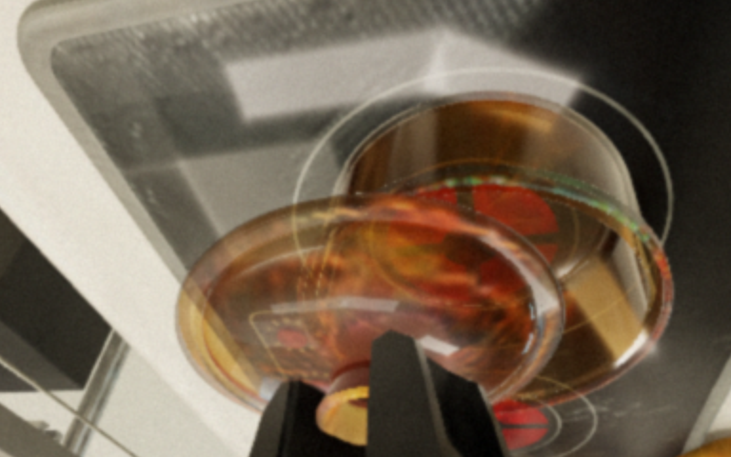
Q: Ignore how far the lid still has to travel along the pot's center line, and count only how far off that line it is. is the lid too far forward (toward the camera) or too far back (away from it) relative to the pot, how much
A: too far forward, 9.1 mm
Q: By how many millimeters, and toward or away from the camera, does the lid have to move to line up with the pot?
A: 9.1 mm away from the camera.
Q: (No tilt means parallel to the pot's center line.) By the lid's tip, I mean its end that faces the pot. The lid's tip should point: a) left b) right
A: b
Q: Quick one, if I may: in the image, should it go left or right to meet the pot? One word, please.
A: right
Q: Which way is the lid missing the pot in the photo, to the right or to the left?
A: It's missing it to the left.
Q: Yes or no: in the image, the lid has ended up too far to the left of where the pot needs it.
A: Yes
